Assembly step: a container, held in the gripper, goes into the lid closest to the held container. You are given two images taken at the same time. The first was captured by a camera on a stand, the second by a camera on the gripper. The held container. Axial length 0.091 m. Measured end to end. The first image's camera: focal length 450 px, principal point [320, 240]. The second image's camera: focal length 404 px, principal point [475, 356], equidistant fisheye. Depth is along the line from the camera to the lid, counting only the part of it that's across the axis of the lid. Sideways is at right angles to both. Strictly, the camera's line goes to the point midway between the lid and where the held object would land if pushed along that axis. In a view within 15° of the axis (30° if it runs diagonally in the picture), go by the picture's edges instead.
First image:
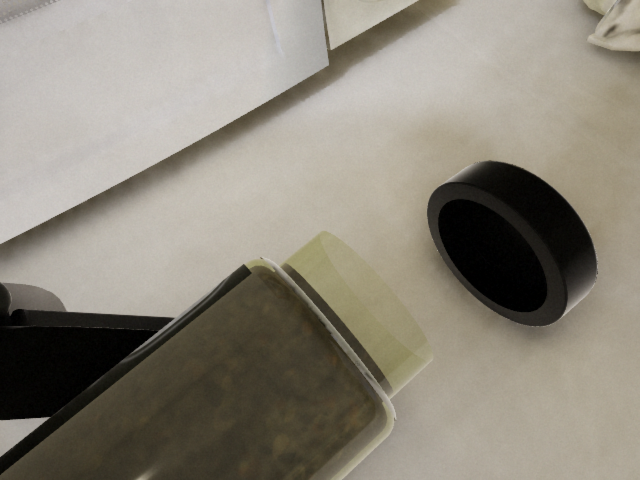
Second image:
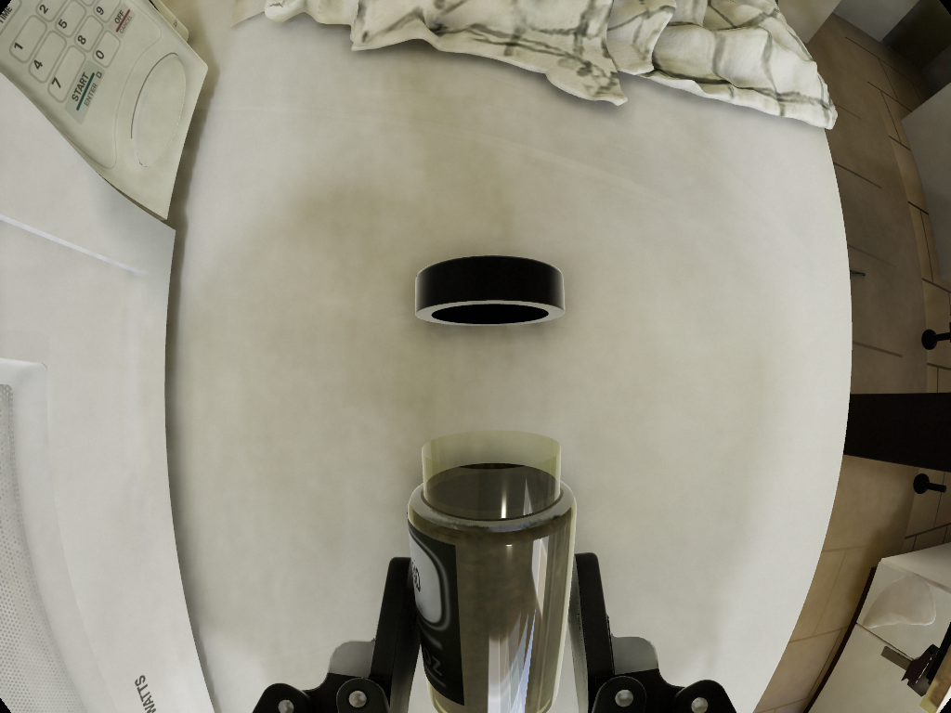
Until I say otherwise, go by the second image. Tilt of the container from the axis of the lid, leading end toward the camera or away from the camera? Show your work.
If it were straight, the container would be seen about 99° from end-on
It's seen about 106° from end-on
Its back end leans 106 - 99 = 7° away from the camera, so its leading end points toward the camera
So: toward
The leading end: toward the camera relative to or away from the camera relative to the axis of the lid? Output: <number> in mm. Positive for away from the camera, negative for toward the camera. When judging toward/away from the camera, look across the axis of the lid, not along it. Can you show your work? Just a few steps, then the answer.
The second image: leading end at [491, 446], lid at [490, 315]
The first image: leading end at [372, 295], lid at [487, 256]
Let g be the gap along the axis, d the offset away from the second image's camera, and s the offset to the right in the second image
s ≈ 0.0 mm
In the second image it looks 32.3 mm out along the axis: 0.99 g + 0.17 d = 32.3
In the first image it looks -8.1 mm across the axis (down is positive): 0.43 d + 0.9 s = -8.1
Solving: g = 35.9 mm, d = -18.8 mm
So: -18.8
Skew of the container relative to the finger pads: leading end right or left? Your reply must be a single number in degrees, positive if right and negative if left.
1
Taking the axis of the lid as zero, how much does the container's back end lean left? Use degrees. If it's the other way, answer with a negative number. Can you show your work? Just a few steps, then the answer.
Leading end at [491, 446]
50 mm back along its center line: [492, 606]
If it were straight, that would be at [491, 618]
The difference has a component of 1.5 px right
At about 3.54 px/mm, that's 1.5 / 3.54 = 0.4 mm
Its back end leans asin(0.4 / 50) = 0° that way
So: 0
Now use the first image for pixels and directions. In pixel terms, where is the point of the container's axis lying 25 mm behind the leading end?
[279, 376]
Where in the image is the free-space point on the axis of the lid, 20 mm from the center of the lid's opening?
[430, 300]
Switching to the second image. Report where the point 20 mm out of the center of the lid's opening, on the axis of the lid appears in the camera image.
[490, 382]
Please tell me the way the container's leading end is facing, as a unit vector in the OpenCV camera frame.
[-0.02, -1.00, -0.05]
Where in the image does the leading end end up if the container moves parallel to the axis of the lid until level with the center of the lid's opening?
[489, 302]
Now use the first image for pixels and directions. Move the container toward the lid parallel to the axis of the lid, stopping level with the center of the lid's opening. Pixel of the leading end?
[493, 205]
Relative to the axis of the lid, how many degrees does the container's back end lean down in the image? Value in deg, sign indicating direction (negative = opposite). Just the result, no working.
4
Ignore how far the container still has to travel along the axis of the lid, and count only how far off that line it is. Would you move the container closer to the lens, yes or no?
No
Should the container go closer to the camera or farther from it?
Farther
